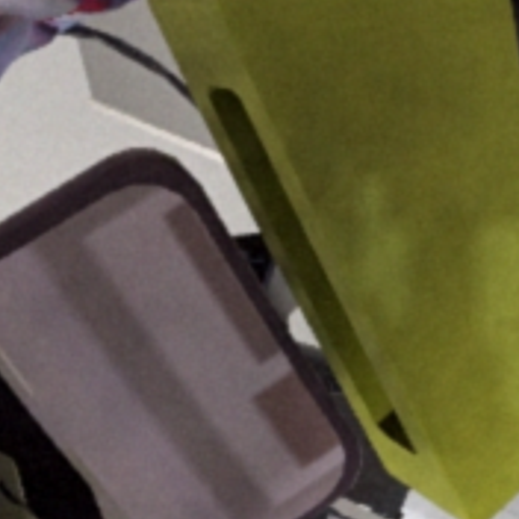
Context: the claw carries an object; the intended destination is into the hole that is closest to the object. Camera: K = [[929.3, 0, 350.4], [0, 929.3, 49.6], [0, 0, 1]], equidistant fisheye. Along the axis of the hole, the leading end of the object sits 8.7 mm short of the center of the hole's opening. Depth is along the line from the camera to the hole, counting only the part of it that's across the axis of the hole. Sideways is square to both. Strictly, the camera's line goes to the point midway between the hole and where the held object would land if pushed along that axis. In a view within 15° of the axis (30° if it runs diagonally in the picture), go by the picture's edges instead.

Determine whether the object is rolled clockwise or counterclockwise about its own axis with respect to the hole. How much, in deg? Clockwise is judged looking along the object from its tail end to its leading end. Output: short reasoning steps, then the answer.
Across its leading end, its midline runs from (181, 154) to (360, 445)
Matched to the hole, that would run from (182, 155) to (358, 442)
So it's rolled about 2° counterclockwise
Final answer: Counterclockwise, 2 deg
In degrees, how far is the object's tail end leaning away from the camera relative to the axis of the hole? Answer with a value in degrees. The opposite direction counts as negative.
10
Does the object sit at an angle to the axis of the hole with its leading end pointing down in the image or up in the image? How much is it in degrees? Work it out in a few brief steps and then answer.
Leading end at (277, 314)
30 mm back along its center line: (130, 408)
If it were straight, that would be at (134, 415)
The difference has a component of 7.7 px up in the image
At about 6.03 px/mm, that's 7.7 / 6.03 = 1.3 mm
Its tail end leans asin(1.3 / 30) = 2° that way, so its leading end points down in the image
Final answer: Down, 2 deg
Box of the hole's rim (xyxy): [201, 83, 419, 458]
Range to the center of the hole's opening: 16.3 cm
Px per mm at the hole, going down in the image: 5.7
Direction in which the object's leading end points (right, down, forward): [0.82, -0.50, 0.29]
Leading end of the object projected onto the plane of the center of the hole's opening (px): (316, 286)
